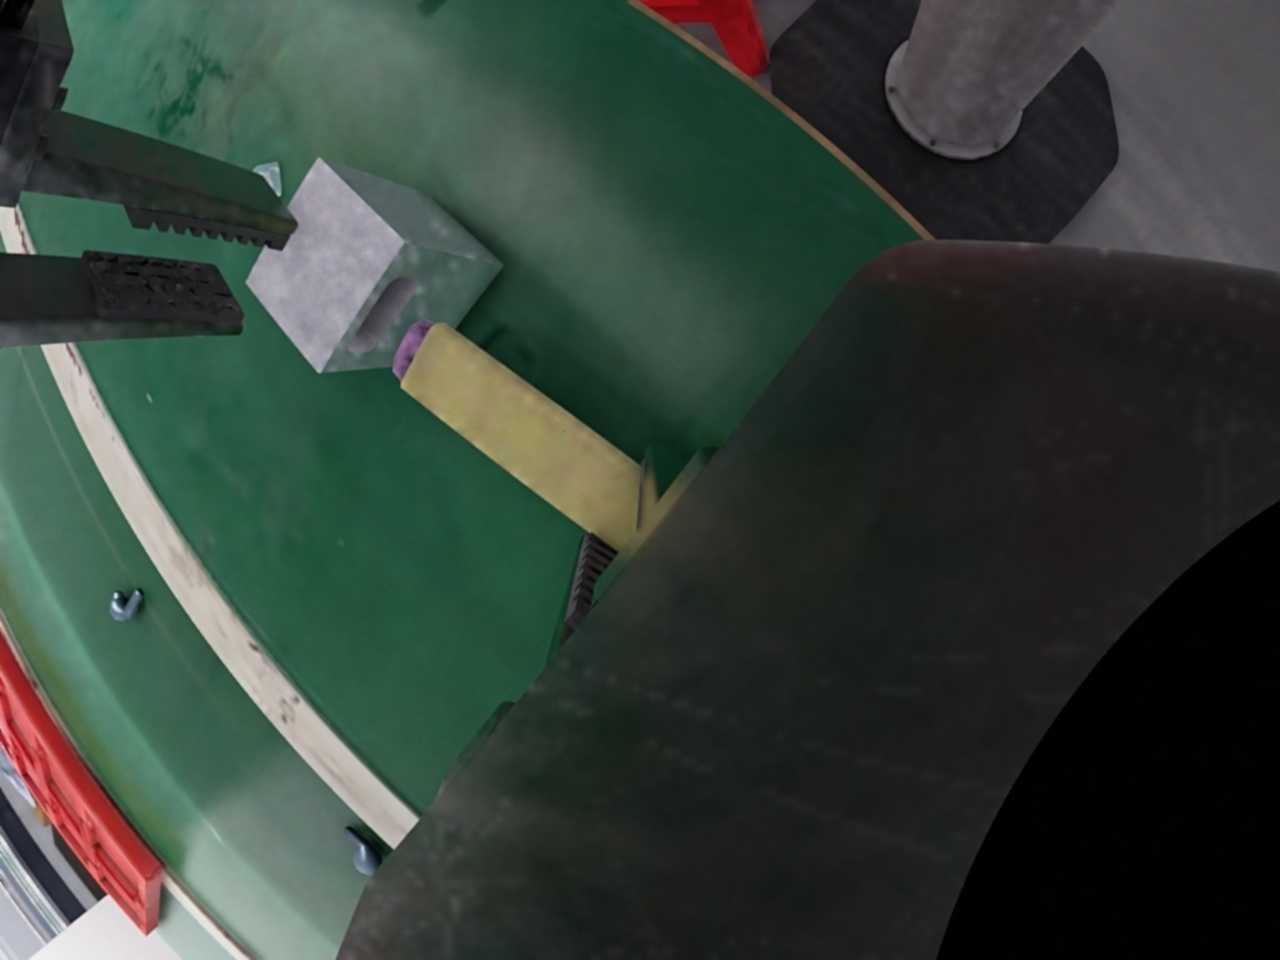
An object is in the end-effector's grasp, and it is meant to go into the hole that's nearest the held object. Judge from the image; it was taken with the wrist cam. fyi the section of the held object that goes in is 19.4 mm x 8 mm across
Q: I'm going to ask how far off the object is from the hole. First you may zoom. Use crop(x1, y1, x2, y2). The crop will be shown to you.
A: crop(180, 170, 650, 640)
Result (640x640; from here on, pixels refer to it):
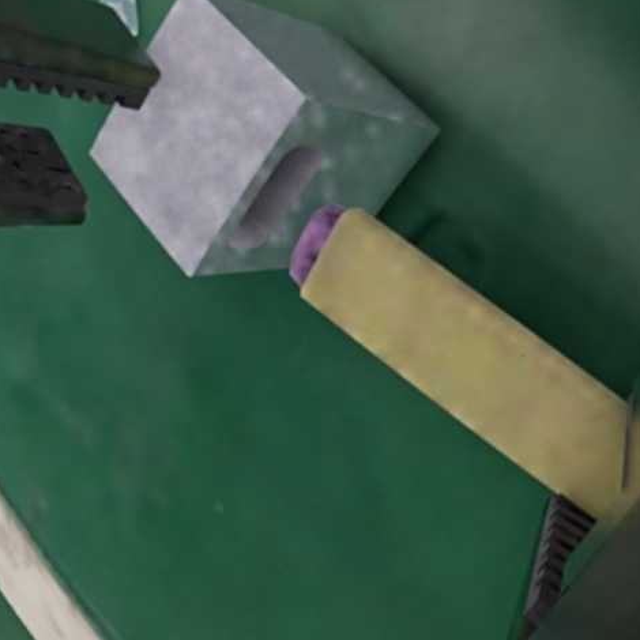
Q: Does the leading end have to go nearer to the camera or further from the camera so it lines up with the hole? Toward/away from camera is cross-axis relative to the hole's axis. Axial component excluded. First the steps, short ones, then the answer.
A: Leading end at (307, 235), hole at (276, 198)
Gap along the axis ≈ 11.5 mm
Pushed straight in, it lands at (271, 196)
Its miss has a component of 4.5 px nearer to the camera
Scale that way ≈ 2.5 px/mm
Offset = 4.5 / 2.5 = 1.8 mm
Answer: further
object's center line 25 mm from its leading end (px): (408, 311)
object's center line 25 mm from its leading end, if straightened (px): (395, 326)
